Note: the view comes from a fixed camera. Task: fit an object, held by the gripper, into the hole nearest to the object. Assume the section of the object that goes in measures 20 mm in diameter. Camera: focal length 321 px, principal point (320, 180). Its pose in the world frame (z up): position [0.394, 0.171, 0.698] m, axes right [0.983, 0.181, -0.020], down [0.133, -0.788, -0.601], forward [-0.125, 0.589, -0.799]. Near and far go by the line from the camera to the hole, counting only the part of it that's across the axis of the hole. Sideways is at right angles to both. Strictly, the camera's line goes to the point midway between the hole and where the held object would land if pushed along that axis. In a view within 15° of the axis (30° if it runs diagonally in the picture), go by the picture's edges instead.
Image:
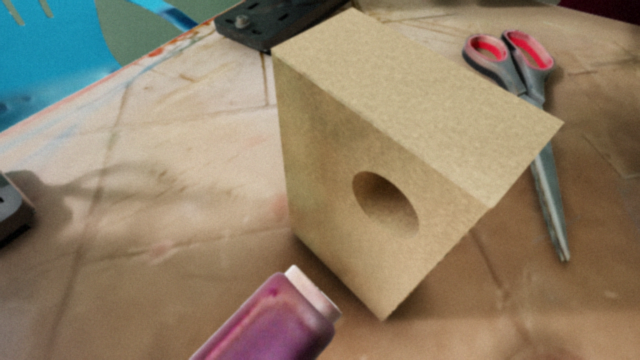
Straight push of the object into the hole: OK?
Not yet. Swing the object's tail end 3° toward the top of the picture and 12° nearer to the camera, pivoting on its leading end. Move the object 4 mm toward the top of the picture and 4 mm further from the camera. Then slide it straight in.
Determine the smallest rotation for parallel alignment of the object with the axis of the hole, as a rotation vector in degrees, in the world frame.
[-10, 7, 0]
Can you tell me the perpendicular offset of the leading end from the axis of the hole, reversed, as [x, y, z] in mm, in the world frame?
[-3.9, 2.8, -3.2]
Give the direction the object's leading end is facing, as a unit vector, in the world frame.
[0.57, 0.80, 0.22]
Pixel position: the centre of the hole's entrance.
(383, 205)
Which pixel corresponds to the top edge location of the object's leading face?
(294, 263)
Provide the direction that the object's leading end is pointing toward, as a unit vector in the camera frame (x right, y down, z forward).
[0.70, -0.68, 0.23]
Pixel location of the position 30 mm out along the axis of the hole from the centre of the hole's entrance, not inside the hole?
(307, 276)
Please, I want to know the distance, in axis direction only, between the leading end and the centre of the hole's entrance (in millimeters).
31
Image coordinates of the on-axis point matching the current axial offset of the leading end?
(305, 278)
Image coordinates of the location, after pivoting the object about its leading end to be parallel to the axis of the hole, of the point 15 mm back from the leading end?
(268, 336)
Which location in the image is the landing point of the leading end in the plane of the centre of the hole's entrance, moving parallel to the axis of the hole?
(398, 210)
